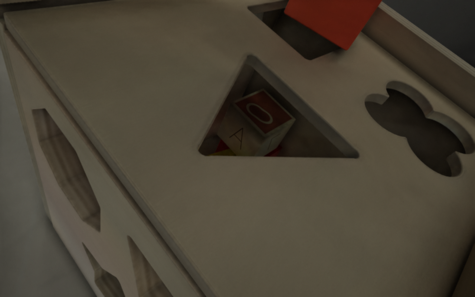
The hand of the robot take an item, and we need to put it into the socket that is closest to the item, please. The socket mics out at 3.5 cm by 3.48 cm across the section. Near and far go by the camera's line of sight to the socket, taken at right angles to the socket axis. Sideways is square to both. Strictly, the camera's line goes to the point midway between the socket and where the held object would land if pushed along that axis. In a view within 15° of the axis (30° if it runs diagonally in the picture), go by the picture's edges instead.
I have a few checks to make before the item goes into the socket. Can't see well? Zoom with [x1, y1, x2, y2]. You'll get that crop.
[180, 0, 400, 220]
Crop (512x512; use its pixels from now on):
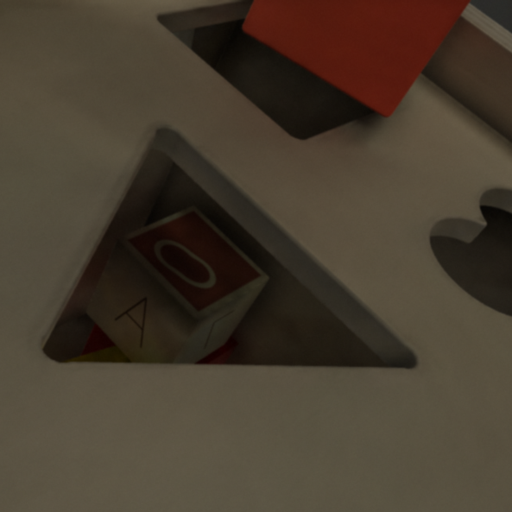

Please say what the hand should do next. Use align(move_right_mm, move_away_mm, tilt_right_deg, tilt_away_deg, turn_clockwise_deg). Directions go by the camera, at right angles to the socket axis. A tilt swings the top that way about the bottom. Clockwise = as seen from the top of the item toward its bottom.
align(-7.3, -4.4, 0, 0, 18)

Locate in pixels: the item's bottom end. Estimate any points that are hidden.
(335, 48)

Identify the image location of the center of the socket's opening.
(282, 60)

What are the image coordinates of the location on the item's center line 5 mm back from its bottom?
(350, 22)

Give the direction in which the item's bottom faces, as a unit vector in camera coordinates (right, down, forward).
[-0.31, 0.60, 0.74]

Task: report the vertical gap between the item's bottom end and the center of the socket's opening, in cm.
0.43

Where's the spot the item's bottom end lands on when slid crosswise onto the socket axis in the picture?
(294, 37)

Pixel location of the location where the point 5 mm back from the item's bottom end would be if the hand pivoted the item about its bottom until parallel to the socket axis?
(350, 22)

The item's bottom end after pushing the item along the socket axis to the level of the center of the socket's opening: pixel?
(323, 70)
